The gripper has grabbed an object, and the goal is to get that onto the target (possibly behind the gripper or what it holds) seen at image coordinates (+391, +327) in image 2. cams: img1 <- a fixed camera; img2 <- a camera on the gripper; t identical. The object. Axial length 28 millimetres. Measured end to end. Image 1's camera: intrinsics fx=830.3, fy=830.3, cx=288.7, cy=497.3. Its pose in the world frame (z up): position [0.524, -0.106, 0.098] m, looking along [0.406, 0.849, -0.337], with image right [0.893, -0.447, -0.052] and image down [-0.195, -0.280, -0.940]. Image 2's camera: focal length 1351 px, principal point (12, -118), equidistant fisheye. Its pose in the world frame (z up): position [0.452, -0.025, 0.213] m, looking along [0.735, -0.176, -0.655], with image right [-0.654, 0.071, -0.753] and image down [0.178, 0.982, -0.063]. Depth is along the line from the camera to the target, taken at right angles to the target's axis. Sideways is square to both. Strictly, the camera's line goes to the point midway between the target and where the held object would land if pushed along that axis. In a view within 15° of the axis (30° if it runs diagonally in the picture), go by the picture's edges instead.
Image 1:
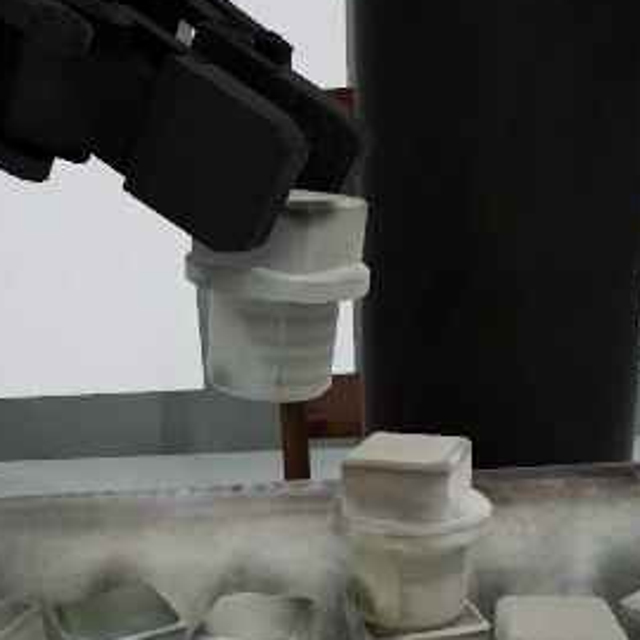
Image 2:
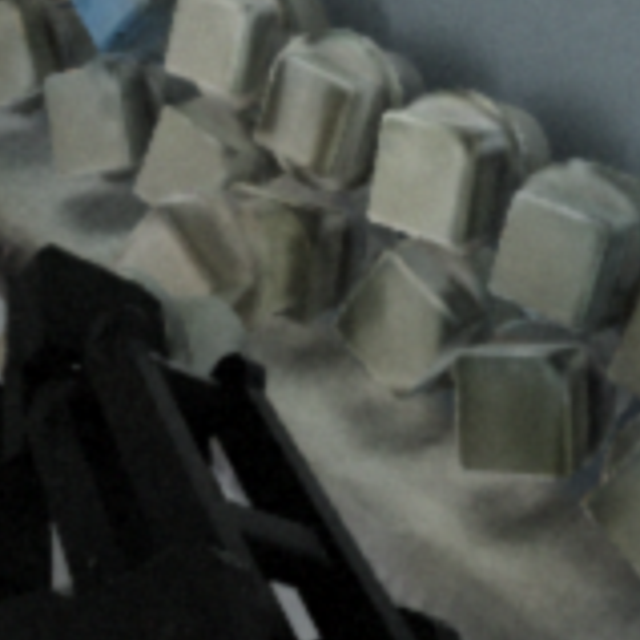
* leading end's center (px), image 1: (268, 383)
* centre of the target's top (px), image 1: (255, 613)
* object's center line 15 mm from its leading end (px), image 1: (275, 287)
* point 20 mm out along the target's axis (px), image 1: (247, 506)
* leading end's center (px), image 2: (206, 363)
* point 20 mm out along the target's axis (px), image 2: (317, 352)
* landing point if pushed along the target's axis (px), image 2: (368, 313)
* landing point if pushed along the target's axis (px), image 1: (282, 612)
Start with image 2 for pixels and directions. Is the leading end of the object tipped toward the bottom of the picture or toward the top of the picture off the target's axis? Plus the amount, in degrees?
9° down
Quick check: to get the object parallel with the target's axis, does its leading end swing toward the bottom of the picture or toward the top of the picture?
up
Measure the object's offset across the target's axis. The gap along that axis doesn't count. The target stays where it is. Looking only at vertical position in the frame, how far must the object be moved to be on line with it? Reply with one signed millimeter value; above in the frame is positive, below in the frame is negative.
-3 mm
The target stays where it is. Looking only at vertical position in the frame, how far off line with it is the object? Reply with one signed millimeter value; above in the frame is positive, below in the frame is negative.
+3 mm
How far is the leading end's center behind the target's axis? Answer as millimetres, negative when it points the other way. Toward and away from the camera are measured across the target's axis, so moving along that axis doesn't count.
3
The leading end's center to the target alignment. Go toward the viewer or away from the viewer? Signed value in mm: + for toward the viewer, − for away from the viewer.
3
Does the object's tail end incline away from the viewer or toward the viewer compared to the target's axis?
away
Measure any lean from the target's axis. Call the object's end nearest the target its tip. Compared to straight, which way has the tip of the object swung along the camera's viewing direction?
Toward the camera
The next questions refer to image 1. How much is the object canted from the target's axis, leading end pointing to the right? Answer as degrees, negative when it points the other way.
-8
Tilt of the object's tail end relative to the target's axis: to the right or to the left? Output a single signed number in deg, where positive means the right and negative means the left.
8
